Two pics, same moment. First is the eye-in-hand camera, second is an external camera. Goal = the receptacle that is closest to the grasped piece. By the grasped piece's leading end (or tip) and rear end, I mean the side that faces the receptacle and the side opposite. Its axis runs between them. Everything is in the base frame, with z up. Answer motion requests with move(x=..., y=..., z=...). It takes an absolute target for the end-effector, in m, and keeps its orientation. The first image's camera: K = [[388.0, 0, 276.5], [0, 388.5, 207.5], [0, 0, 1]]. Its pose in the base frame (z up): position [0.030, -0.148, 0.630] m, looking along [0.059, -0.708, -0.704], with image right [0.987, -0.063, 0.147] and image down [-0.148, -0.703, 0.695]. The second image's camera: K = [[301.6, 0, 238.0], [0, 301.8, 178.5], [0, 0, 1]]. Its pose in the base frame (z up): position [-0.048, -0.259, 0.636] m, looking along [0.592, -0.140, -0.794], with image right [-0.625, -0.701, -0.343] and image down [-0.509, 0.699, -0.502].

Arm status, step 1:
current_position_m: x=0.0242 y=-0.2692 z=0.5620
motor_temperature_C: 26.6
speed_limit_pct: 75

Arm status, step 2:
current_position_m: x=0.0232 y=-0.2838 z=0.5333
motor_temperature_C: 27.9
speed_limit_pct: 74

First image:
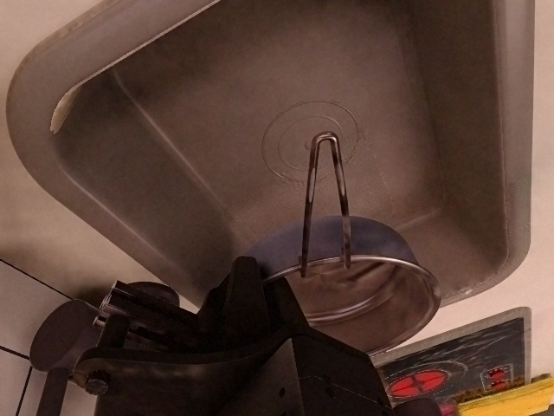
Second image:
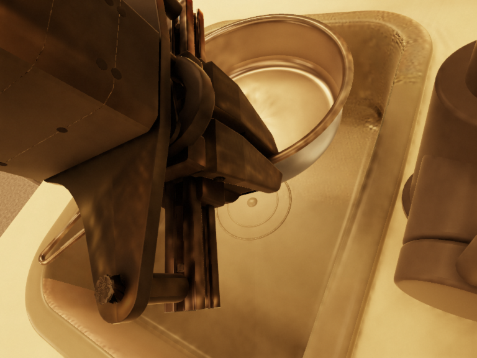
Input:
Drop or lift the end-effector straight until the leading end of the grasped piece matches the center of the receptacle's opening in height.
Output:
move(x=0.0232, y=-0.2838, z=0.5260)
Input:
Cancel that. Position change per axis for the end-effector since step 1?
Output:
x=-0.0010 y=-0.0146 z=-0.0287
